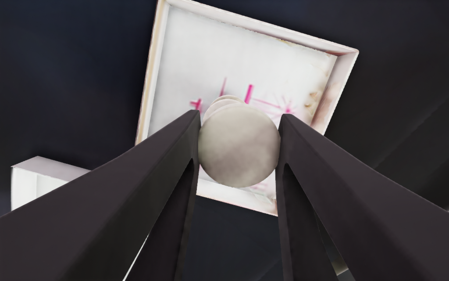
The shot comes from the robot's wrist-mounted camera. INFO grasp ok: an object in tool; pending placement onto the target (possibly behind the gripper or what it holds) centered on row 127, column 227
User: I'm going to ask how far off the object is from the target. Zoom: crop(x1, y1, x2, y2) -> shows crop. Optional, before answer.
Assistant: crop(190, 80, 320, 210)
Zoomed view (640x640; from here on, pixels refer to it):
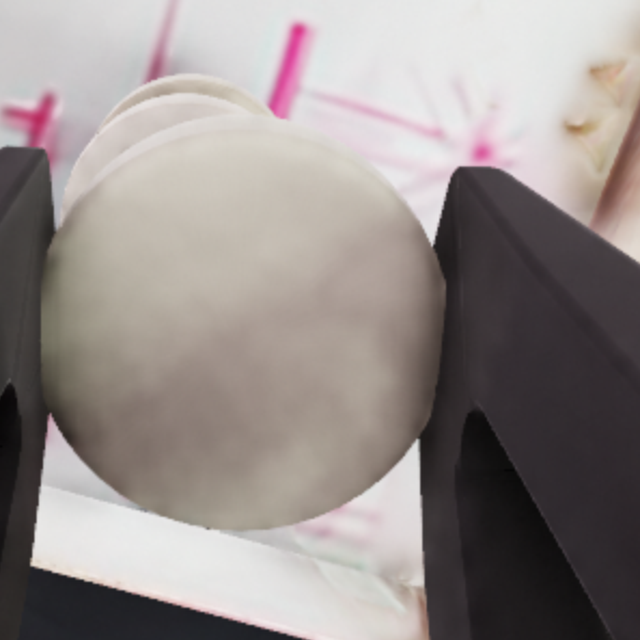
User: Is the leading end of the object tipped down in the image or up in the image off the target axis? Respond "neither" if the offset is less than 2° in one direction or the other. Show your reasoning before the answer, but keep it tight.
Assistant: Leading end at [237, 298]
10 mm back along its center line: [238, 342]
If it were straight, that would be at [239, 344]
The difference has a component of 2.8 px up in the image
At about 15.22 px/mm, that's 2.8 / 15.22 = 0.2 mm
Its tail end leans asin(0.2 / 10) = 1° that way, so its leading end points down in the image
Answer: neither
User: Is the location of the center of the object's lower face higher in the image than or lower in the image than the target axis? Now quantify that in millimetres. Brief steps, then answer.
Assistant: Leading end at [237, 298], target at [184, 232]
Gap along the axis ≈ 33.8 mm
Pushed straight on, it lands at [232, 205]
Its miss has a component of 27.5 px up in the image
Scale that way ≈ 9.52 px/mm
Offset = 27.5 / 9.52 = 2.9 mm
Answer: Higher, 2.9 mm
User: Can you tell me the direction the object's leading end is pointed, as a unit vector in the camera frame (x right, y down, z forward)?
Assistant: [0.06, -0.27, 0.96]
